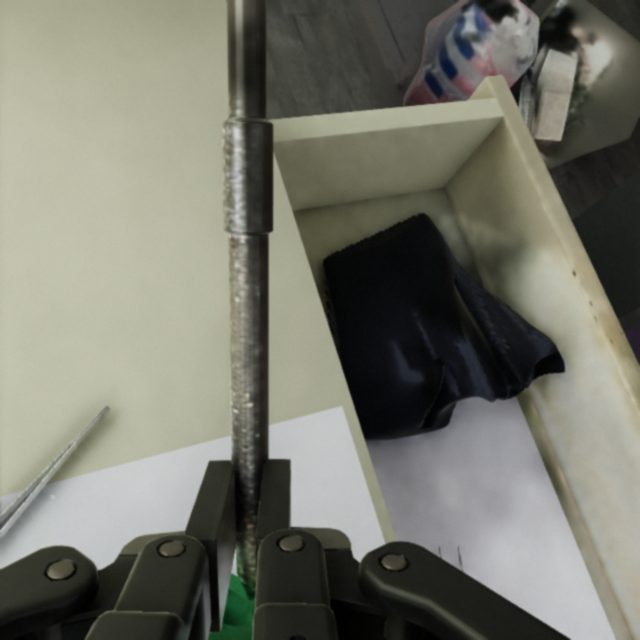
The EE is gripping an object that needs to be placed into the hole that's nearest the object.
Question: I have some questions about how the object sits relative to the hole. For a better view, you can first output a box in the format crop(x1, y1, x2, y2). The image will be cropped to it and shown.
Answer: crop(120, 440, 320, 640)
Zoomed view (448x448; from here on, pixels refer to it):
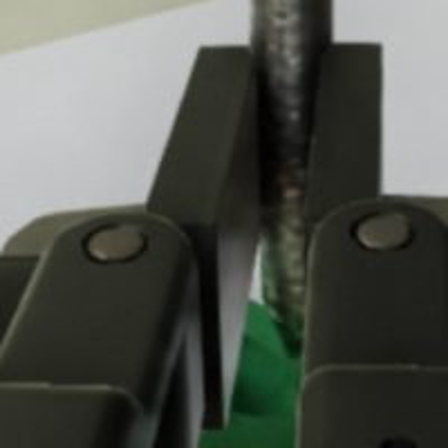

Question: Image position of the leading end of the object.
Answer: (293, 356)

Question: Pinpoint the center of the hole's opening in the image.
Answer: (237, 369)

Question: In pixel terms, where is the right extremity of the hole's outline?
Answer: (292, 402)

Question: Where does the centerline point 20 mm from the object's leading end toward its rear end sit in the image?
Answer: (292, 203)

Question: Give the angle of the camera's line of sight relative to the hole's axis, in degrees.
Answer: 58

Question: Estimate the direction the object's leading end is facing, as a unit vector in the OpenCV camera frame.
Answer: [-0.02, 0.97, 0.22]

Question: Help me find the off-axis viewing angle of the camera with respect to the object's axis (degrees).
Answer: 53

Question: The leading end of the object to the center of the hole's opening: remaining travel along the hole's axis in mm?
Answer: 1.1 mm

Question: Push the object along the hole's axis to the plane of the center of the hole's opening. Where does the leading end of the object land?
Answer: (289, 364)

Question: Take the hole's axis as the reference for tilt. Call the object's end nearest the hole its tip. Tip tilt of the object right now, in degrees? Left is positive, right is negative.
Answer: -24°

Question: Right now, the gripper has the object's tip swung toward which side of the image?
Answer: Right

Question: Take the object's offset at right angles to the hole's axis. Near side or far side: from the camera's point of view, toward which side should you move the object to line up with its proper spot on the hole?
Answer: Near side

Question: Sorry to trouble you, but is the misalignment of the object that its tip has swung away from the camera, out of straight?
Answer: Yes
